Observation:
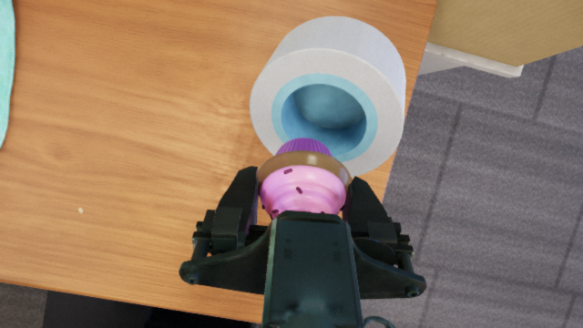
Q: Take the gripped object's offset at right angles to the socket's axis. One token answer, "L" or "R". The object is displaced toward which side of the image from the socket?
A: L
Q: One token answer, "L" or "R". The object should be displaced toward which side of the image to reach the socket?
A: R
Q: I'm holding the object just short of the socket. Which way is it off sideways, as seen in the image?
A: Left.
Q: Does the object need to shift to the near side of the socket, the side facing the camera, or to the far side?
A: near
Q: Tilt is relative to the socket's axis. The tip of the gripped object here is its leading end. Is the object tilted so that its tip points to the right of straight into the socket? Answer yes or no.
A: no
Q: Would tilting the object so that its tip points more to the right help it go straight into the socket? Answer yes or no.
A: yes
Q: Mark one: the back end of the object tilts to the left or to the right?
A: right
